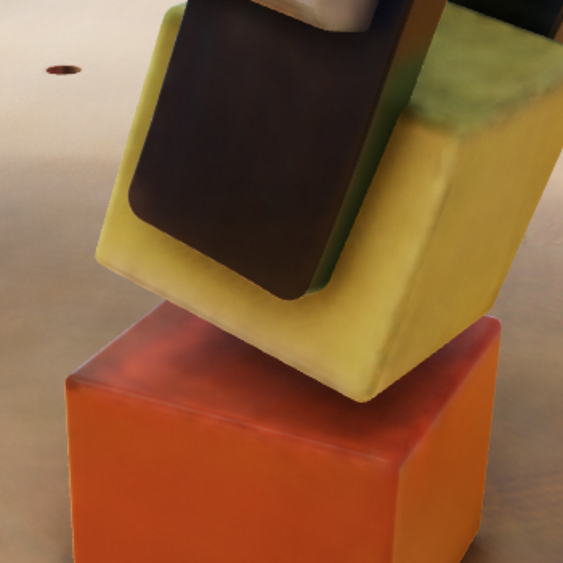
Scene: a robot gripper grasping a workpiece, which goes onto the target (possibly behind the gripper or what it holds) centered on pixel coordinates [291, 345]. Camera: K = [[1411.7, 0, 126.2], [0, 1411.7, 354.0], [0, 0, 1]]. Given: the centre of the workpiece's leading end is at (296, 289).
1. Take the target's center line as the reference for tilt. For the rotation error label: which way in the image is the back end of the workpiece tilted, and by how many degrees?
Right, 11°
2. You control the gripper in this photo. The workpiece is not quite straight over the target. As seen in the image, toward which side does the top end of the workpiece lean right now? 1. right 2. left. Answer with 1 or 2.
1
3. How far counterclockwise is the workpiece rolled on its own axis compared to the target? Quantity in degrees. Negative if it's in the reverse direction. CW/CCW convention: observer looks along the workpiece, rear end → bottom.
-9
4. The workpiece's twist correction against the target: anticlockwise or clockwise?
The twist correction is anticlockwise.
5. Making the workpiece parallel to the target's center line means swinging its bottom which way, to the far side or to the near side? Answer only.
Near side
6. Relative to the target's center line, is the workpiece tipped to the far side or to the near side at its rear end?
Near side
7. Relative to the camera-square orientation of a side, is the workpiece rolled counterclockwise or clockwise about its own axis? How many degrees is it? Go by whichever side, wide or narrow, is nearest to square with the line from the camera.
26° clockwise
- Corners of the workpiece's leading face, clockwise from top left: (89, 263), (245, 195), (497, 315), (363, 410)
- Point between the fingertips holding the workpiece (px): (307, 226)
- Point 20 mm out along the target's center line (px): (298, 169)
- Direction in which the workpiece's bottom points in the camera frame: [-0.16, 0.84, 0.52]
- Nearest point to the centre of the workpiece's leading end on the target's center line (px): (293, 291)
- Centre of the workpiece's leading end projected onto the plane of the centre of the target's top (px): (294, 343)
